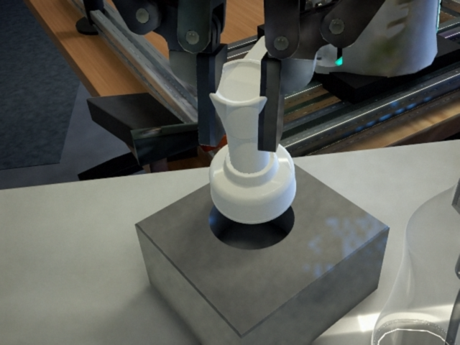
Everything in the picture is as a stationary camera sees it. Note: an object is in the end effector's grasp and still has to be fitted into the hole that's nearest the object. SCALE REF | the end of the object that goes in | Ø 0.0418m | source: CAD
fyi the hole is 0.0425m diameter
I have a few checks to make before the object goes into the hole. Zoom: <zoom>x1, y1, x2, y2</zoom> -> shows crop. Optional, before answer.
<zoom>80, 30, 360, 310</zoom>
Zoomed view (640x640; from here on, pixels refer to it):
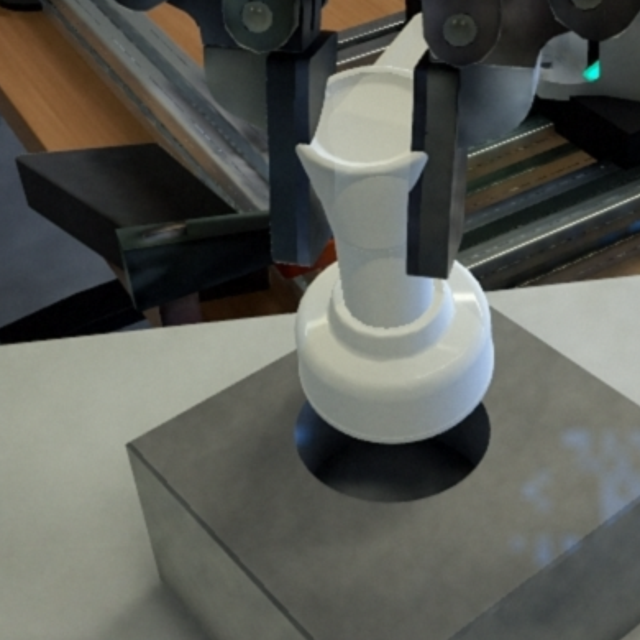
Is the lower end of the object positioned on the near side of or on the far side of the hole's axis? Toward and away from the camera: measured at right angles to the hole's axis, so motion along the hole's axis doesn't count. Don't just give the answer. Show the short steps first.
Bottom at (396, 360), hole at (392, 428)
Gap along the axis ≈ 12.9 mm
Pushed straight in, it lands at (397, 404)
Its miss has a component of 23.8 px to the far side
Scale that way ≈ 3.21 px/mm
Offset = 23.8 / 3.21 = 7.4 mm
=> Far side
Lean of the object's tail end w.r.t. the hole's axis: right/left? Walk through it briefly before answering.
Bottom at (396, 360)
50 mm back along its center line: (375, 199)
If it were straight, that would be at (387, 162)
The difference has a component of 13.3 px left
At about 5.43 px/mm, that's 13.3 / 5.43 = 2.4 mm
Its tail end leans asin(2.4 / 50) = 3° that way, so its bottom points right
=> Left
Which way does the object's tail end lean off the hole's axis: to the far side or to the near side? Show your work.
Bottom at (396, 360)
50 mm back along its center line: (375, 199)
If it were straight, that would be at (387, 162)
The difference has a component of 31.4 px to the near side
At about 2.99 px/mm, that's 31.4 / 2.99 = 10.5 mm
Its tail end leans asin(10.5 / 50) = 12° that way, so its bottom points to the far side
=> Near side
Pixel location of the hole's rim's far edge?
(389, 362)
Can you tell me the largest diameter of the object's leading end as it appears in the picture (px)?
194
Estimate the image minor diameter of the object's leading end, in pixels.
157
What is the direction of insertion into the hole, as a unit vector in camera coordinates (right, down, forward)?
[0.06, 0.76, 0.64]
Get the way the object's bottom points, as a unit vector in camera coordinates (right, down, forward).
[0.11, 0.61, 0.79]
